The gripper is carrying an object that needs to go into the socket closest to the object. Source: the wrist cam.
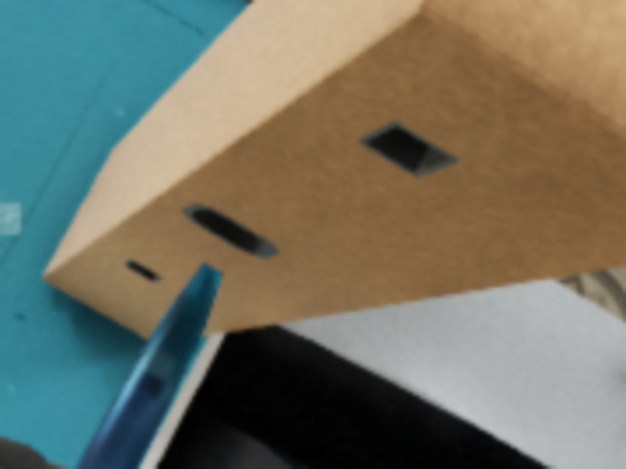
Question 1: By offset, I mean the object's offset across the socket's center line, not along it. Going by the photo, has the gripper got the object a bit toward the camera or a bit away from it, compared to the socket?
A bit toward the camera, 3 mm.
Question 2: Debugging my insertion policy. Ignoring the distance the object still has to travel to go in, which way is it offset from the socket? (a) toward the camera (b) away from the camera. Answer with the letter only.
a
